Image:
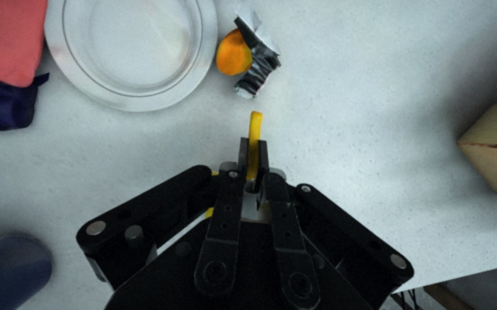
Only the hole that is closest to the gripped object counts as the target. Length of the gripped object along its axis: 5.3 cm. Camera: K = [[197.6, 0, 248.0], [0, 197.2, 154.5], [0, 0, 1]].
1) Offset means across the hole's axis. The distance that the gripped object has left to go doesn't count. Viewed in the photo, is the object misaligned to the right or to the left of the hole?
Left

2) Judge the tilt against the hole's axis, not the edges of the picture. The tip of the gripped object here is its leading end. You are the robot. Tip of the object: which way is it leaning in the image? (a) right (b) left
a

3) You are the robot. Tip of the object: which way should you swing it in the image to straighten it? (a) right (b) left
b

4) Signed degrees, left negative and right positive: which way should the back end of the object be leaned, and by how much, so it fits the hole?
+3°

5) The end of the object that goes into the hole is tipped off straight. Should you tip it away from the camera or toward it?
away

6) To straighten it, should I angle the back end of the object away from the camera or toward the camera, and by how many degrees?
Toward the camera, 9 degrees
